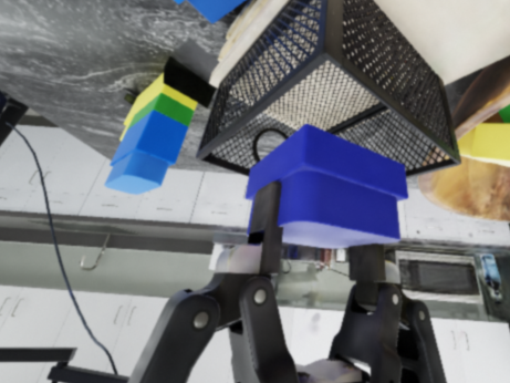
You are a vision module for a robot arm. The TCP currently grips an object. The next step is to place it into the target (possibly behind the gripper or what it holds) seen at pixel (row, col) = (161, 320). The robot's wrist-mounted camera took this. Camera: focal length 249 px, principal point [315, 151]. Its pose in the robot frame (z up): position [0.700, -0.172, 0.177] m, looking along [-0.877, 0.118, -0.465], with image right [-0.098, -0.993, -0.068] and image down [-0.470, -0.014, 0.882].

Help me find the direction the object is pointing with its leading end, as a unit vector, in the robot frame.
[0.00, 0.01, -1.00]
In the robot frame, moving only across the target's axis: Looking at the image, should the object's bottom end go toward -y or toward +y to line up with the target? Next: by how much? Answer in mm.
0.9 mm +y
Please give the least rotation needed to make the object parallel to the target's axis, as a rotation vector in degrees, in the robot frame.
[-1, 0, 0]
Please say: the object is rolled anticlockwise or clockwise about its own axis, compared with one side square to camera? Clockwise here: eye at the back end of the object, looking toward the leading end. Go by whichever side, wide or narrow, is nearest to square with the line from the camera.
Clockwise
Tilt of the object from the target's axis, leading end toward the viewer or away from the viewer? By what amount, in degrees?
0°
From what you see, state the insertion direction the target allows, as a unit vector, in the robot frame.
[0.00, 0.00, -1.00]
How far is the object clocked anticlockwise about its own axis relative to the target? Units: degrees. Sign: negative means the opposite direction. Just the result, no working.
8
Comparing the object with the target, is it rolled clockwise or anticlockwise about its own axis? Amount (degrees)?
8° anticlockwise
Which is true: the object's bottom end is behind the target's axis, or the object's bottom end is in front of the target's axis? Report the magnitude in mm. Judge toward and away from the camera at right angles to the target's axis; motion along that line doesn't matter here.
6.4 mm behind
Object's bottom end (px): [323, 167]
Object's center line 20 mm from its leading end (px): [321, 201]
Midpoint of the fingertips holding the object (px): [323, 193]
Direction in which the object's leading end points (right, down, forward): [0.05, -0.88, 0.46]
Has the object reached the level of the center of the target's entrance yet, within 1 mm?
Yes
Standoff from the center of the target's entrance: 0.7 mm
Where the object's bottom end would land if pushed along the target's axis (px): [323, 166]
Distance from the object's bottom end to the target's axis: 6.6 mm
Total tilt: 1°
